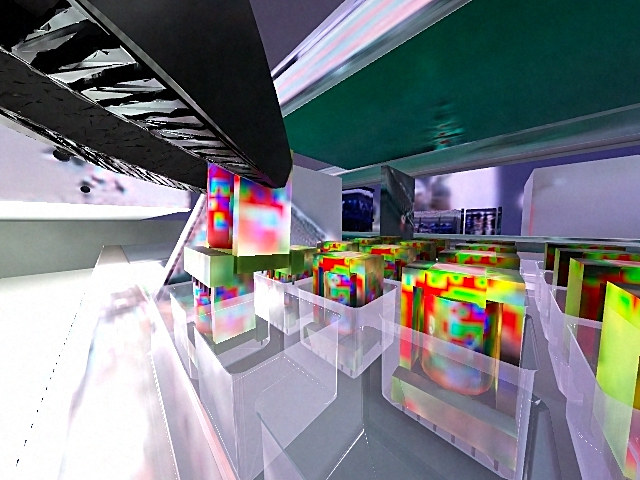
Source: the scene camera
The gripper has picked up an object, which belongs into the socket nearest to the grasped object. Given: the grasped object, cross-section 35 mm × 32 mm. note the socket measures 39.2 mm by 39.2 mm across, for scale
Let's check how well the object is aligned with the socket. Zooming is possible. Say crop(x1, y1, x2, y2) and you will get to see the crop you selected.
crop(80, 130, 430, 480)
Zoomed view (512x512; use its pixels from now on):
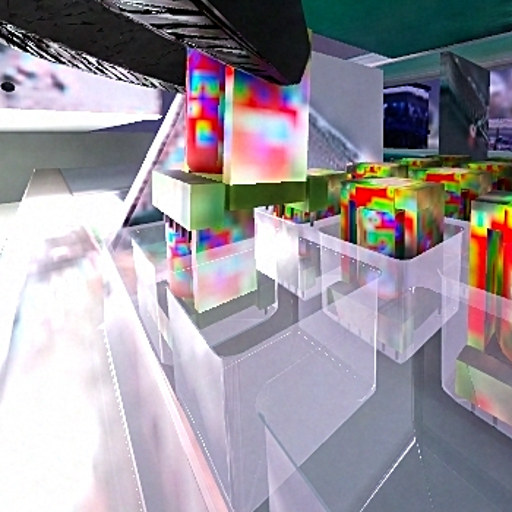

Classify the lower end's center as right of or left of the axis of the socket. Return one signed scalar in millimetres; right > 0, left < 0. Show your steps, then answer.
Lower end at (240,224), socket at (273,273)
Gap along the axis ≈ 10.2 mm
Pushed straight in, it lands at (242,260)
Its miss has a component of 30.6 px left
Scale that way ≈ 4.01 px/mm
Offset = 30.6 / 4.01 = 7.6 mm
Answer: -7.6

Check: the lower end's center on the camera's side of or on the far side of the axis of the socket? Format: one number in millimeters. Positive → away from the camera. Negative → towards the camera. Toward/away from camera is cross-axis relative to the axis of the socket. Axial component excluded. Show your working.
Lower end at (240,224), socket at (273,273)
Gap along the axis ≈ 10.2 mm
Pushed straight in, it lands at (242,260)
Its miss has a component of 17.9 px away from the camera
Scale that way ≈ 1.6 px/mm
Offset = 17.9 / 1.6 = 11.2 mm
Answer: 11.2

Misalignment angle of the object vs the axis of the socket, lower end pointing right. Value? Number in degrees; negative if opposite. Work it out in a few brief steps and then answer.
Lower end at (240,224)
30 mm back along its center line: (243,115)
If it were straight, that would be at (235,114)
The difference has a component of 7.7 px right
At about 3.97 px/mm, that's 7.7 / 3.97 = 1.9 mm
Its rear end leans asin(1.9 / 30) = 4° that way, so its lower end points left
Answer: -4

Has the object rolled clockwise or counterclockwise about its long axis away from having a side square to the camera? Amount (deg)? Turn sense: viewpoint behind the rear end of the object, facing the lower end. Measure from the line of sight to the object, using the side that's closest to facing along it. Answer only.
25° counterclockwise

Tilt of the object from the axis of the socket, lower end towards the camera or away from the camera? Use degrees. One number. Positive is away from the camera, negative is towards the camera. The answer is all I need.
-1

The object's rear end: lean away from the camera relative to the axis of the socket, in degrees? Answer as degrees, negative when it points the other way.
1

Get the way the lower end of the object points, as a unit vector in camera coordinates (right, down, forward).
[-0.05, 1.00, 0.04]

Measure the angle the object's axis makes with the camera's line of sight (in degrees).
75
